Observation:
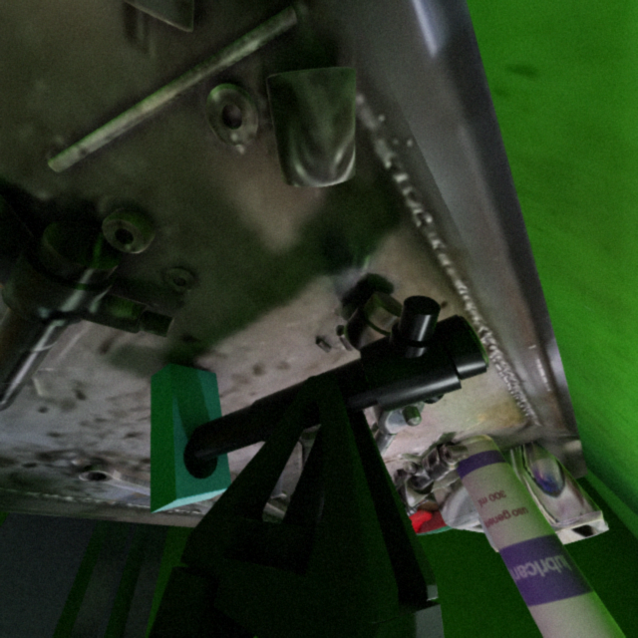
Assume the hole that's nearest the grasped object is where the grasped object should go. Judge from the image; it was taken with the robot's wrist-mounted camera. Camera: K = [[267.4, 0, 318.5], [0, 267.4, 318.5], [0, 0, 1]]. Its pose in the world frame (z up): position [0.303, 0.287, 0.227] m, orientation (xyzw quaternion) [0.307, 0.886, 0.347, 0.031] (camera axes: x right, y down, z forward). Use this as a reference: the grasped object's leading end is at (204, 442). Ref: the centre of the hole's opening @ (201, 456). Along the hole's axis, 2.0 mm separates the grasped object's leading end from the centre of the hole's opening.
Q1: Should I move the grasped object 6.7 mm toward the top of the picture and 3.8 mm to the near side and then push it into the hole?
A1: No. That move goes the wrong way. Tilt the grasped object's back end 7 degrees toward the top of the picture, pivoting on its leading end. Move the grasped object 6.7 mm toward the bottom of the picture and 3.8 mm to the near side. Then guide it straight in.
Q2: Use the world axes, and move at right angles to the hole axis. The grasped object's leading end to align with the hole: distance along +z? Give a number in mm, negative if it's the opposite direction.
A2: 7.6
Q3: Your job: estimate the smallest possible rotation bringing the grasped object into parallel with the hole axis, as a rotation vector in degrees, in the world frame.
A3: [0, -6, 4]
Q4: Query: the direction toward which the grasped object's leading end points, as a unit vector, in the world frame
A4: [0.99, -0.06, -0.11]
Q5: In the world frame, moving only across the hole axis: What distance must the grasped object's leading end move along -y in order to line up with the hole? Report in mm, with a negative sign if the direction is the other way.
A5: -1.3
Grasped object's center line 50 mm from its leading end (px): (268, 417)
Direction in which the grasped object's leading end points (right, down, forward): [-0.86, 0.41, 0.31]
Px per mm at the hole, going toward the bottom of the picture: 1.7
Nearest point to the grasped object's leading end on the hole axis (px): (203, 455)
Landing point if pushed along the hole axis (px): (201, 443)
